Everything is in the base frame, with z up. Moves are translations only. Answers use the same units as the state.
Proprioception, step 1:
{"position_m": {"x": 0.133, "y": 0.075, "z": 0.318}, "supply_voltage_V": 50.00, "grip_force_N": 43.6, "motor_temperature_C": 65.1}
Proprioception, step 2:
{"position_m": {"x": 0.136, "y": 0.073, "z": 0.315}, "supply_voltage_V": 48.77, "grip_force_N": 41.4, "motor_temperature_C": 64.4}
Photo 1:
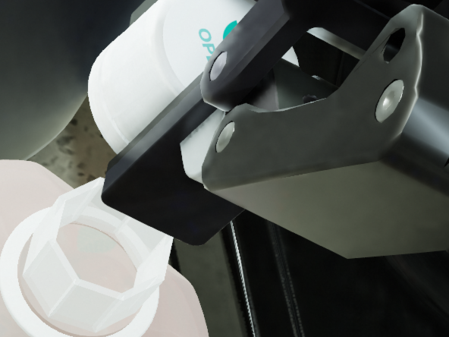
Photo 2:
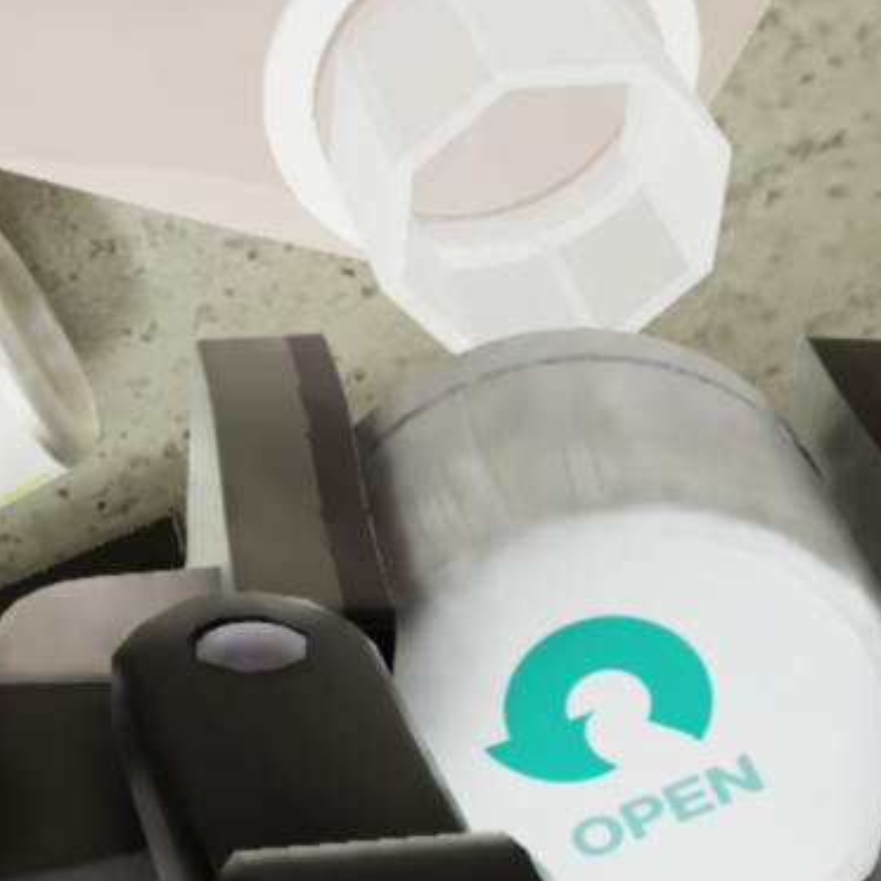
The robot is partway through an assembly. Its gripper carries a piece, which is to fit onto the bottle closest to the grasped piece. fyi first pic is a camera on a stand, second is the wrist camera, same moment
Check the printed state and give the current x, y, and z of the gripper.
{"x": 0.136, "y": 0.073, "z": 0.315}

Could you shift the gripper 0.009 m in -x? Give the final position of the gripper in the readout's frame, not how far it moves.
{"x": 0.127, "y": 0.073, "z": 0.315}

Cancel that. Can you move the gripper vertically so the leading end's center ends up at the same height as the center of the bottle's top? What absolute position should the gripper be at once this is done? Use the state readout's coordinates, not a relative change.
{"x": 0.136, "y": 0.073, "z": 0.281}

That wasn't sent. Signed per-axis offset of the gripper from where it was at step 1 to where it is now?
{"x": 0.003, "y": -0.002, "z": -0.003}
